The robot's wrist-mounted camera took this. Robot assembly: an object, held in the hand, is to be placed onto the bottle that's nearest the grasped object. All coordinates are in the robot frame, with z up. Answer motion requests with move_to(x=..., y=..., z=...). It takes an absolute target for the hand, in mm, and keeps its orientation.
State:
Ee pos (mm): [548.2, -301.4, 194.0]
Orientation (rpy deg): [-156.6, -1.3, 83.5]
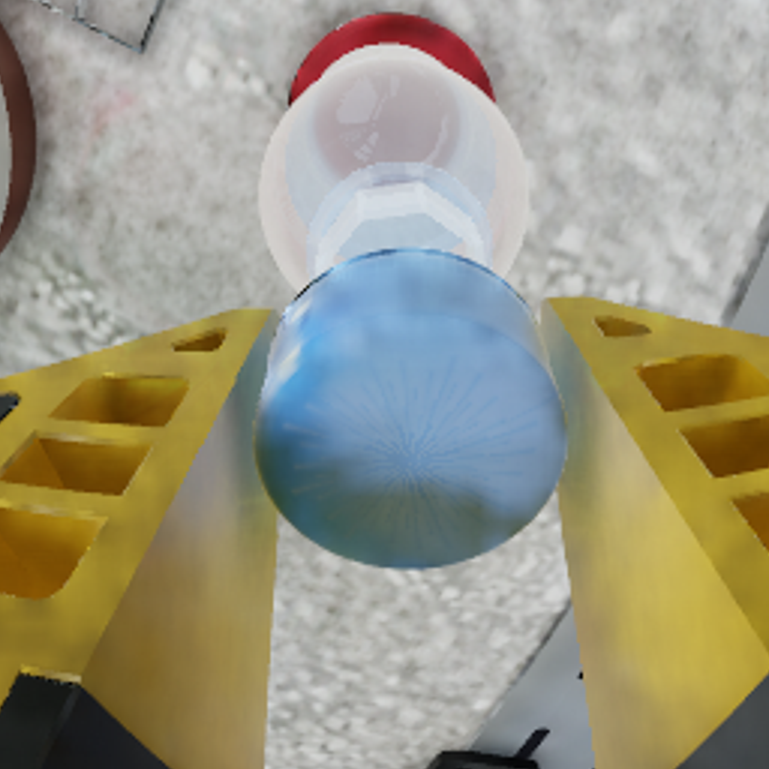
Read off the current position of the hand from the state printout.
[548.2, -301.4, 194.0]
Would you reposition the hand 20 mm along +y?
move_to(x=548.2, y=-281.4, z=194.0)
